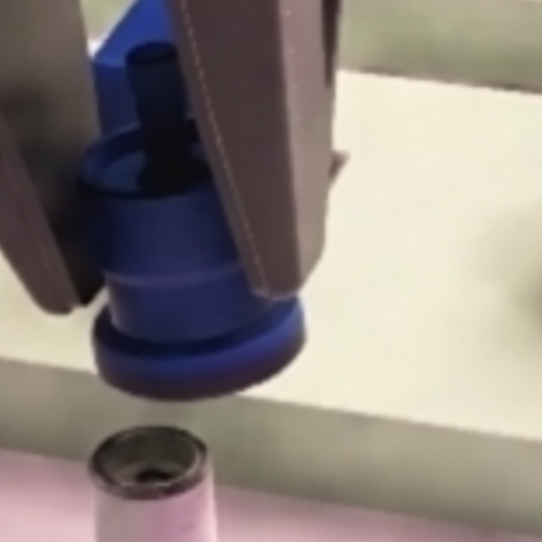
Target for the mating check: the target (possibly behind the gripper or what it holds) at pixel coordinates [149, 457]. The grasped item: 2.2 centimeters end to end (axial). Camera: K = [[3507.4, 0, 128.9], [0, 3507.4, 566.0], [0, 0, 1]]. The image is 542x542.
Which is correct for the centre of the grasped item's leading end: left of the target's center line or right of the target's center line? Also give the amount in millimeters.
Right, 4.0 mm
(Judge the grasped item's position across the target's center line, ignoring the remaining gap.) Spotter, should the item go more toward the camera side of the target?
Yes
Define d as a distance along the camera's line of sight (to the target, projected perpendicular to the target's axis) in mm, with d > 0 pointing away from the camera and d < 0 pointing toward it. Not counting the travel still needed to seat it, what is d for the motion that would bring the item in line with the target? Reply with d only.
-2.2
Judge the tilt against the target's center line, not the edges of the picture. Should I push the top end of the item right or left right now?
Right
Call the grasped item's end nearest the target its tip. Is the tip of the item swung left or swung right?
It's swung right.
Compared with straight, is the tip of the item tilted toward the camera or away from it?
The tip is tilted 8° toward the camera.
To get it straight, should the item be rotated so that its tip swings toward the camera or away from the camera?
Away from the camera
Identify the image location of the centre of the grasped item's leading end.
[202, 355]
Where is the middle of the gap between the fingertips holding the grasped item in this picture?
[192, 289]
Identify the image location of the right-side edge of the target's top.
[212, 453]
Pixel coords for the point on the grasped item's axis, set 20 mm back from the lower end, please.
[156, 78]
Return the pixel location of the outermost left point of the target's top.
[86, 462]
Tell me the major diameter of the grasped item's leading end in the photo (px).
213 px
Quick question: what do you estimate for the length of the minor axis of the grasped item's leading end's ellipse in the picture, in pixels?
92 px
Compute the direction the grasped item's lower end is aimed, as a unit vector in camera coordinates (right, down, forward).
[0.16, 0.86, 0.48]
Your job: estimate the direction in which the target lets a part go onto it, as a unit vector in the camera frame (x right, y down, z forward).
[0.07, 0.80, 0.59]
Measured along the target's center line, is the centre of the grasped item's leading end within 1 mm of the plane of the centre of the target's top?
No
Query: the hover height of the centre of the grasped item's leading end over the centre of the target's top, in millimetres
6.5 mm
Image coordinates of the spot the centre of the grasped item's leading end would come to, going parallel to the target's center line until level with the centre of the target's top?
[207, 435]
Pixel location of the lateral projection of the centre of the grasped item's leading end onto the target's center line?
[143, 377]
